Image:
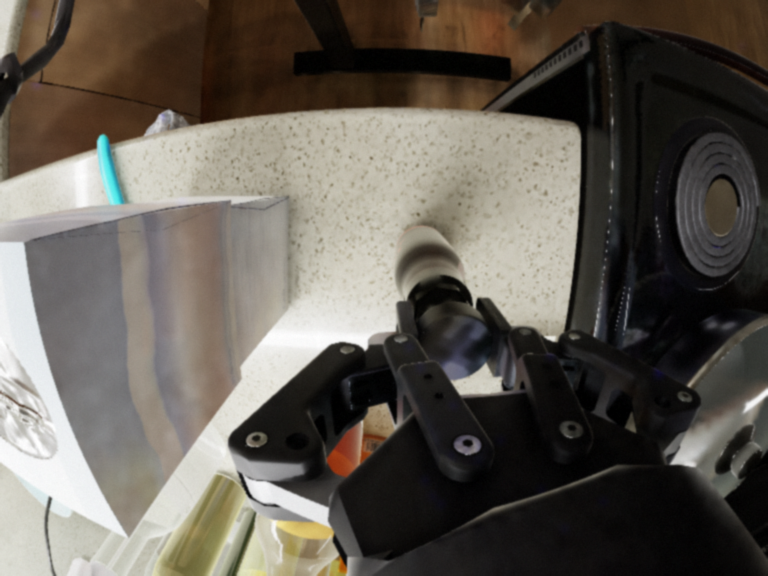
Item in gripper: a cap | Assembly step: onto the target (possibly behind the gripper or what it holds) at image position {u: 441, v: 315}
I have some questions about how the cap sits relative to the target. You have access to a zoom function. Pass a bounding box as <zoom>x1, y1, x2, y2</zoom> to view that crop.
<zoom>340, 260, 480, 400</zoom>
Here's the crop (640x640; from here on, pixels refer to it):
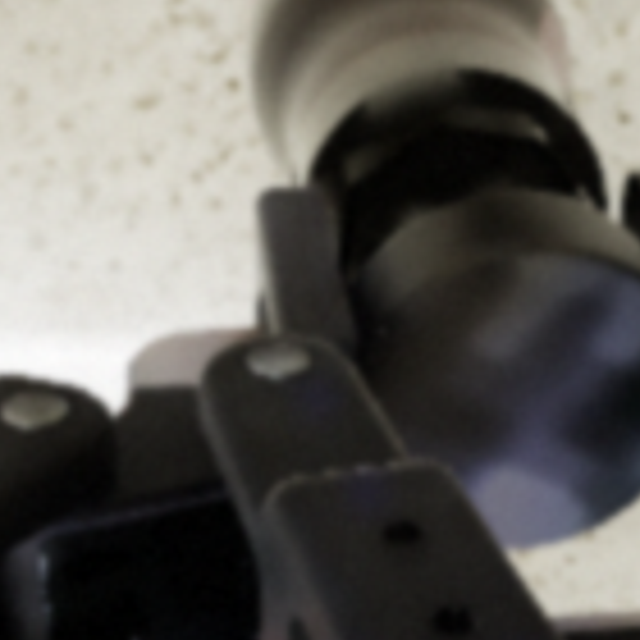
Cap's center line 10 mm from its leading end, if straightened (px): (514, 385)
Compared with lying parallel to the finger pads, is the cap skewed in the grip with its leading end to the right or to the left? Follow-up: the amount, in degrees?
0 deg
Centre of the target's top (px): (465, 252)
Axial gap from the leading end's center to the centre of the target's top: 9 mm
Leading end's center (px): (500, 340)
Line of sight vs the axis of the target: 22 deg
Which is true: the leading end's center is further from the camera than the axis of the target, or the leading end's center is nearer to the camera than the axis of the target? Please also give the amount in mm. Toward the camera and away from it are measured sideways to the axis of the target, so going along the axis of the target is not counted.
Further, 6 mm
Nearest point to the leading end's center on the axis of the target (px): (476, 286)
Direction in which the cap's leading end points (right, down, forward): [-0.03, -0.40, 0.91]
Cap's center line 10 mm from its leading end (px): (521, 398)
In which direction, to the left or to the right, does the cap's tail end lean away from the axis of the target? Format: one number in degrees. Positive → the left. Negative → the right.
-1
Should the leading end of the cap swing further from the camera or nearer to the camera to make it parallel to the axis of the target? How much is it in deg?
Further, 9 deg
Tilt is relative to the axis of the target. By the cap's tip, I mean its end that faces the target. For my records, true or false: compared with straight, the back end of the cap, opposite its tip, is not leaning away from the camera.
False
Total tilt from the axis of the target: 9 deg
